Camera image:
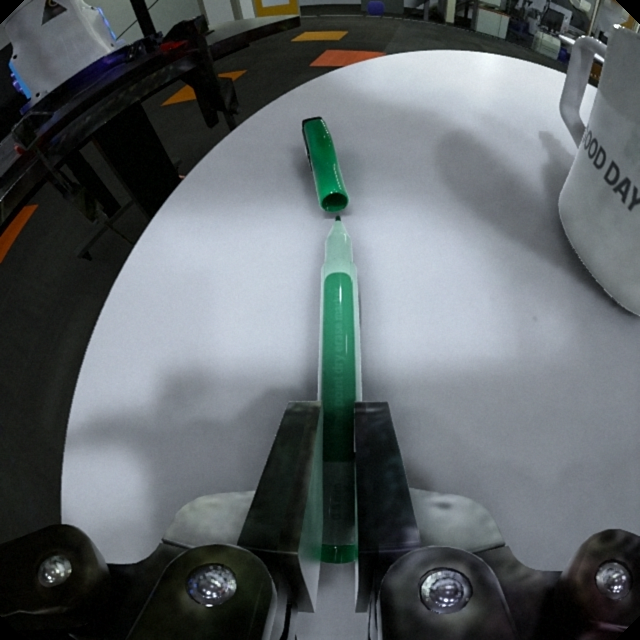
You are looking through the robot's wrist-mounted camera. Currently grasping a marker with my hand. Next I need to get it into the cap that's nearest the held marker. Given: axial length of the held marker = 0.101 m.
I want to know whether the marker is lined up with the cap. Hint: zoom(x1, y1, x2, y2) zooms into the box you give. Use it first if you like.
zoom(280, 160, 390, 270)
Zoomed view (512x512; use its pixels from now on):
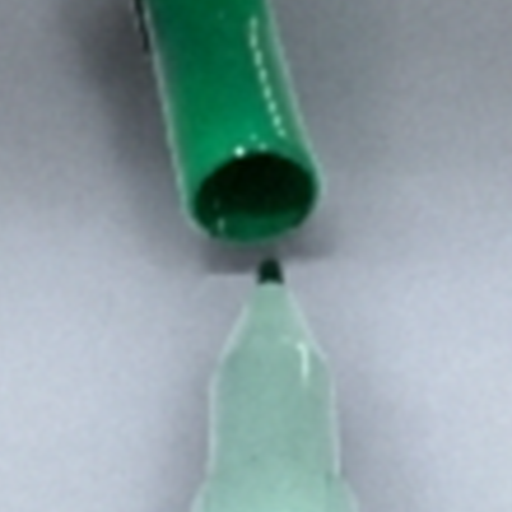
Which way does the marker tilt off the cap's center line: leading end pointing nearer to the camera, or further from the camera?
further
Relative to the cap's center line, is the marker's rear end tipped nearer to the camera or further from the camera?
nearer
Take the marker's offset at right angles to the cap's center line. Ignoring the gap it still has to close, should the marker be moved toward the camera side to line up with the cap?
Yes
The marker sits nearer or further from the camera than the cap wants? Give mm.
Further, 3.0 mm.
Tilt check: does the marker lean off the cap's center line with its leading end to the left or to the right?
right
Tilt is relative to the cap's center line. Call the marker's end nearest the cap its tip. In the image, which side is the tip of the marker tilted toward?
Right
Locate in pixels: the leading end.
(269, 252)
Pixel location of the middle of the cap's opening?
(254, 197)
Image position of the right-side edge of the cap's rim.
(313, 182)
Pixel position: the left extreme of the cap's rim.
(195, 213)
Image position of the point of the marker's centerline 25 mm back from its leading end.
(275, 509)
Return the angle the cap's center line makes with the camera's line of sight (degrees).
45 degrees
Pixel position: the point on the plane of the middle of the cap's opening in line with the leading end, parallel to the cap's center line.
(261, 223)
